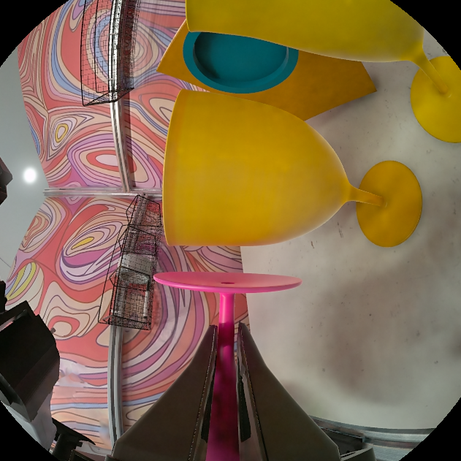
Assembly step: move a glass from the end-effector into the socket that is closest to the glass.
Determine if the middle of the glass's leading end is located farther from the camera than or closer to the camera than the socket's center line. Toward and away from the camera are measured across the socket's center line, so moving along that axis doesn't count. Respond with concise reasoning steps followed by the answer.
Leading end at [228, 276], socket at [240, 56]
Gap along the axis ≈ 165.1 mm
Pushed straight in, it lands at [235, 62]
Its miss has a component of 6.2 px farther from the camera
Scale that way ≈ 0.9 px/mm
Offset = 6.2 / 0.9 = 6.9 mm
Answer: Farther

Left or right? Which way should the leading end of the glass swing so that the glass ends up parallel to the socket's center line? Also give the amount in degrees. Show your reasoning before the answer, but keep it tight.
Leading end at [228, 276]
50 mm back along its center line: [225, 362]
If it were straight, that would be at [225, 361]
The difference has a component of 0.3 px right
At about 1.78 px/mm, that's 0.3 / 1.78 = 0.2 mm
Its tail end leans asin(0.2 / 50) = 0° that way
Answer: 0°
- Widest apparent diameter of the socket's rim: 96 px
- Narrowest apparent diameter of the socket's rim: 71 px
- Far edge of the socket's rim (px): [239, 87]
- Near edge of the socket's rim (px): [241, 16]
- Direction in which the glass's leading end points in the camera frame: [0.03, -0.99, 0.13]
